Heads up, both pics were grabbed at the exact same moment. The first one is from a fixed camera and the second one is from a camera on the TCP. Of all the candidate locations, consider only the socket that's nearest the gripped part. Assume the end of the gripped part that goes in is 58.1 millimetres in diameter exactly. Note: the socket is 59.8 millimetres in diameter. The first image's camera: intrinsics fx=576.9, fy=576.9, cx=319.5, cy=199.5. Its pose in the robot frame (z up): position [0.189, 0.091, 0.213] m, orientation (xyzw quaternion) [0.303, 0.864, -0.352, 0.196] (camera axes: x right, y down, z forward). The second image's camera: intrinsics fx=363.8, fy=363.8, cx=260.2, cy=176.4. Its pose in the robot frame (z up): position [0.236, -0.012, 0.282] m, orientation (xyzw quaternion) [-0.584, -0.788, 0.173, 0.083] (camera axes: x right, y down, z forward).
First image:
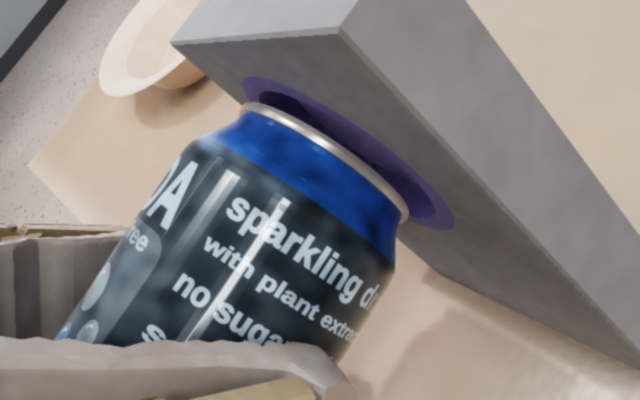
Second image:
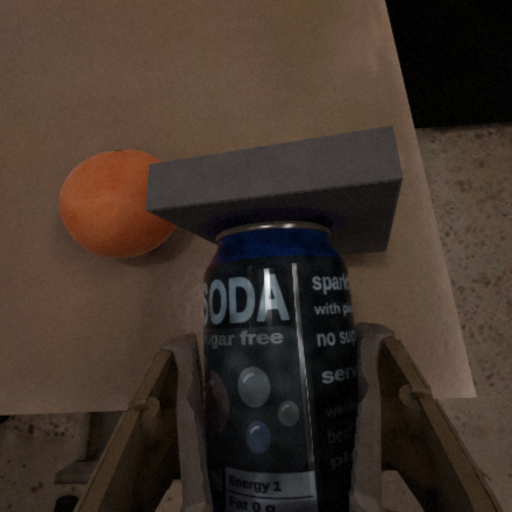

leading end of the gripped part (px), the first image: [326, 161]
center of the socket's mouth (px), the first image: [345, 158]
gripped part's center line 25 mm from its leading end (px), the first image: [275, 236]
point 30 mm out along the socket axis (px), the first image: [284, 245]
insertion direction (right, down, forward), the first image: [0.57, -0.81, 0.13]
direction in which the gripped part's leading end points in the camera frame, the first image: [0.55, -0.83, 0.13]
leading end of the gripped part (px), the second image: [272, 234]
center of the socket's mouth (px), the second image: [273, 228]
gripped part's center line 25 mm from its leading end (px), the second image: [276, 288]
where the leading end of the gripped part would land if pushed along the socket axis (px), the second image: [272, 225]
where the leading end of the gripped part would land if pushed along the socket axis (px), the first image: [334, 148]

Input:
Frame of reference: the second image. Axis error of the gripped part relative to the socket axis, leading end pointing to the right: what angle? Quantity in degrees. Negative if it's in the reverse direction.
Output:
-1

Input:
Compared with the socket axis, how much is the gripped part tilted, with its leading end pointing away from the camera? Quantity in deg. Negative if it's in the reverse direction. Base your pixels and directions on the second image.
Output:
-1

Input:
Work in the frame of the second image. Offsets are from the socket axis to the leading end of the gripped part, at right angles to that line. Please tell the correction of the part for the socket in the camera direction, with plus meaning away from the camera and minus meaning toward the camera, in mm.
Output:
+5 mm

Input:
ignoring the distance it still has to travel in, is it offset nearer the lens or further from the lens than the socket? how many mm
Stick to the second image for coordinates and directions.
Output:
nearer the lens, 5 mm

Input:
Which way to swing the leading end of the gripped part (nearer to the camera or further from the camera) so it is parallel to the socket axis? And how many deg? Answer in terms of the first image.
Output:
0°

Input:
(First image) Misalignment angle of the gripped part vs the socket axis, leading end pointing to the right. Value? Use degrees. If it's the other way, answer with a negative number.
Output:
-1

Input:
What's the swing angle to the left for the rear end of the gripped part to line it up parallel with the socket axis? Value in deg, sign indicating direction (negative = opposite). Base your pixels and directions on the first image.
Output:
1
